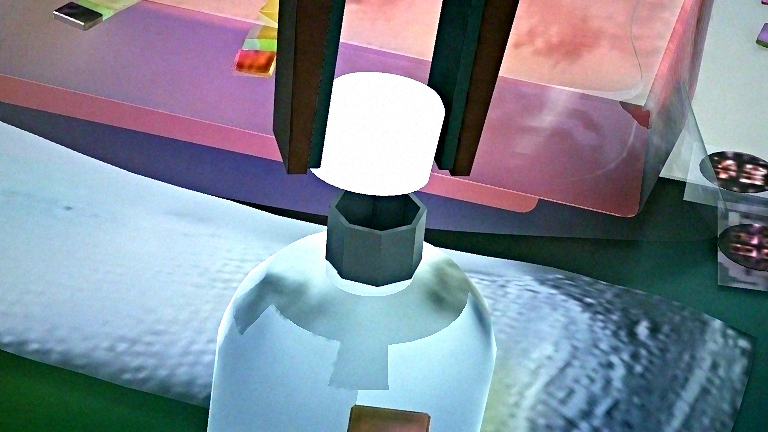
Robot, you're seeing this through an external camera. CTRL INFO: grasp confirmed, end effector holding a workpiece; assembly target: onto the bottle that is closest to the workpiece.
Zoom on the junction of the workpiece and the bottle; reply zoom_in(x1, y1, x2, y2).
zoom_in(180, 20, 540, 380)
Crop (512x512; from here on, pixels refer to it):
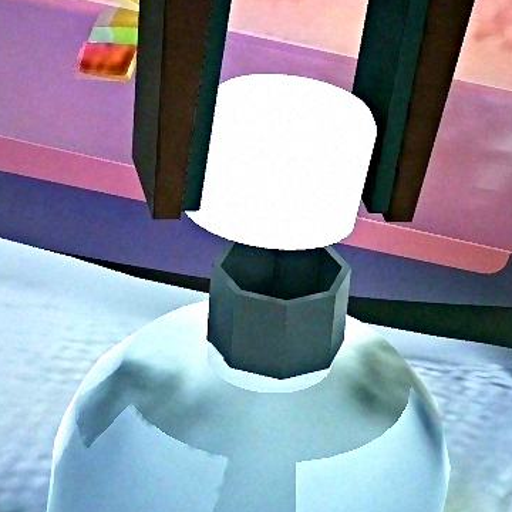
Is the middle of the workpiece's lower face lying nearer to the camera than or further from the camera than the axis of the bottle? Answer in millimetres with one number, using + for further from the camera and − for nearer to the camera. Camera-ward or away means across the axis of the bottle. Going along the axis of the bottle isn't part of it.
-13.1
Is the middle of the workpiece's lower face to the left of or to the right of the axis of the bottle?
left
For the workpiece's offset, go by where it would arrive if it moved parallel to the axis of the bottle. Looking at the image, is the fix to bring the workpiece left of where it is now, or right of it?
The fix is to bring it right.
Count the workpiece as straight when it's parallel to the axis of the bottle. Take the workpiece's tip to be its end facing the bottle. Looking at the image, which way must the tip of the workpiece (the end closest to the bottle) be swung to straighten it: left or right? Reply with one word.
right
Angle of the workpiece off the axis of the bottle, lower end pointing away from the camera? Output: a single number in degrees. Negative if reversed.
-6
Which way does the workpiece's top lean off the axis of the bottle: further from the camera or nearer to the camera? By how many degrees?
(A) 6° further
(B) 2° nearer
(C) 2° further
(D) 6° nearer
A
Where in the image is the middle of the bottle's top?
(280, 266)
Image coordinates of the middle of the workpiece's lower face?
(268, 210)
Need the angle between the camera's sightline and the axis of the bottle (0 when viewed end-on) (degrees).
58
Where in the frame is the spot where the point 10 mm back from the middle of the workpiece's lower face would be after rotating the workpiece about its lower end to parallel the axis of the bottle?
(272, 156)
